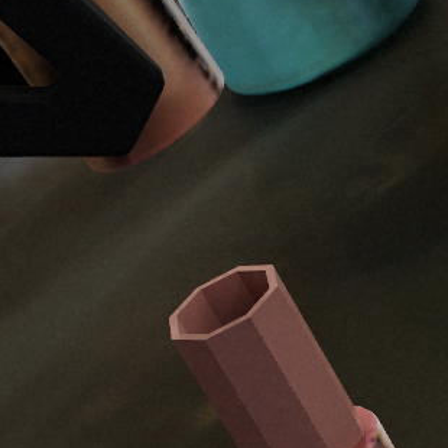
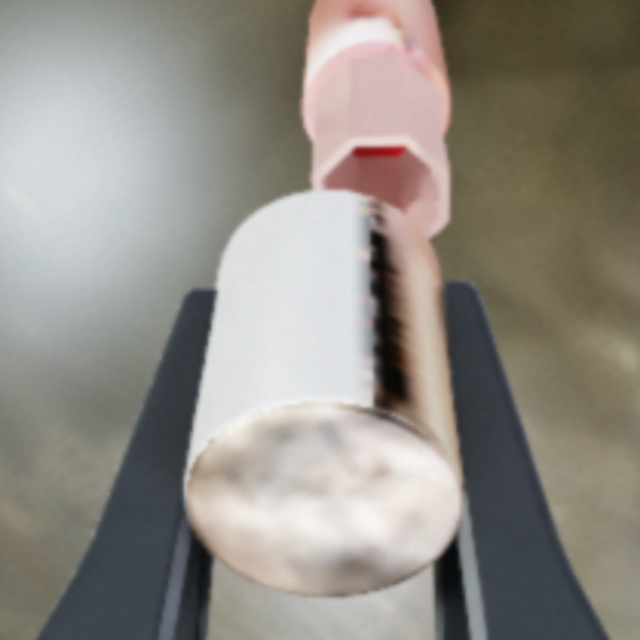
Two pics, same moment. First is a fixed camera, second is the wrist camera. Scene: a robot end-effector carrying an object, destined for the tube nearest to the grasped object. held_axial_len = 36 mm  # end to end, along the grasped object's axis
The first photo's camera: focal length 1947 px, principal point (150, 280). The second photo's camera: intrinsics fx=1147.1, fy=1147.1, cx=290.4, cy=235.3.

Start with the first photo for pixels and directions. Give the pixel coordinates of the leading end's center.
(157, 122)

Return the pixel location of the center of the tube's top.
(222, 301)

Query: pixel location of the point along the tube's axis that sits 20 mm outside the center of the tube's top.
(164, 203)

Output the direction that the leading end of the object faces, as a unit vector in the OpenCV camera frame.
[0.55, 0.75, 0.38]

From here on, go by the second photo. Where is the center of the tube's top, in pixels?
(380, 199)

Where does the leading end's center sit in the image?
(329, 281)

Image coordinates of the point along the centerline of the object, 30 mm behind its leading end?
(324, 463)

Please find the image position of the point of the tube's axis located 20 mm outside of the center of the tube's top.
(383, 270)

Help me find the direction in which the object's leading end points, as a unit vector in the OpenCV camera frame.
[0.04, -0.55, 0.83]

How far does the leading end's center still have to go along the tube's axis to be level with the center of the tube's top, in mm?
30.2 mm

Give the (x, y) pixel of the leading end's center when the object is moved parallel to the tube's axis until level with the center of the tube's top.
(333, 170)

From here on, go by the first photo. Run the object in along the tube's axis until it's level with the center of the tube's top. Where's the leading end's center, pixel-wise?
(244, 271)

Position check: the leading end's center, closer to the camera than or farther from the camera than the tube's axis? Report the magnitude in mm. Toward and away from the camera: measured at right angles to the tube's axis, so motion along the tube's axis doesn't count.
Farther, 5.8 mm

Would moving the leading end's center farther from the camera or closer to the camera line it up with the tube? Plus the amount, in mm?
Closer, 5.8 mm

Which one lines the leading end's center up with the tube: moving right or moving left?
Left

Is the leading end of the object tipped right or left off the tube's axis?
Right

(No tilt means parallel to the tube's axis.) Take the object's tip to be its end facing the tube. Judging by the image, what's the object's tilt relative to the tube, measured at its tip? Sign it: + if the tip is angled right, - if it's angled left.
4°

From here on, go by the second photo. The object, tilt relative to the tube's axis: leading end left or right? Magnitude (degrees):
0 deg
